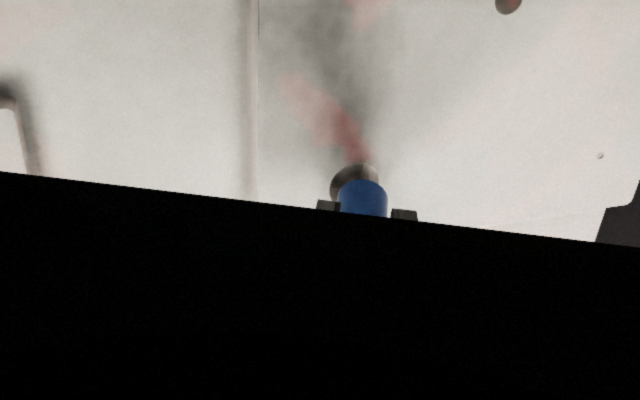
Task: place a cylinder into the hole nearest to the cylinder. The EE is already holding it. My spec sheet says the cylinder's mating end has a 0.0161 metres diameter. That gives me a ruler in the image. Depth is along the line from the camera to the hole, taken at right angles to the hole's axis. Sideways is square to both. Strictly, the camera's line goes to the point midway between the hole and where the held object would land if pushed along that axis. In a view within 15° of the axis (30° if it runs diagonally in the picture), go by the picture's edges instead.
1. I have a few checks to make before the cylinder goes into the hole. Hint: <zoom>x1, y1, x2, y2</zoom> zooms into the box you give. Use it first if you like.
<zoom>300, 140, 400, 240</zoom>
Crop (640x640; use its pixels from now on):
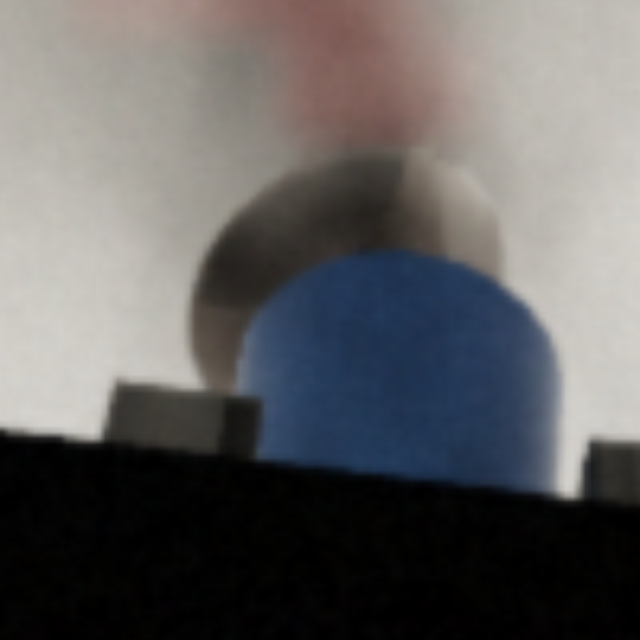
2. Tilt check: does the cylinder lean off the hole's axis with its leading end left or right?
right
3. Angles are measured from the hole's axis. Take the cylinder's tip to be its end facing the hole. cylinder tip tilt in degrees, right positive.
24.2
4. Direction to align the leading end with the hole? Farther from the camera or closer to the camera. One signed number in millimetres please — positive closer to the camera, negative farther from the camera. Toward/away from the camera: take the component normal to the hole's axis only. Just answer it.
0.4
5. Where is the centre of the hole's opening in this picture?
[349, 296]
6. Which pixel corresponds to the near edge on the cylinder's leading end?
[327, 255]
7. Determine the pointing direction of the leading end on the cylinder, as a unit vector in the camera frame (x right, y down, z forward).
[0.11, -0.64, 0.76]
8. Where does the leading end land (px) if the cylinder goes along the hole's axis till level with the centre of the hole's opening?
[352, 302]
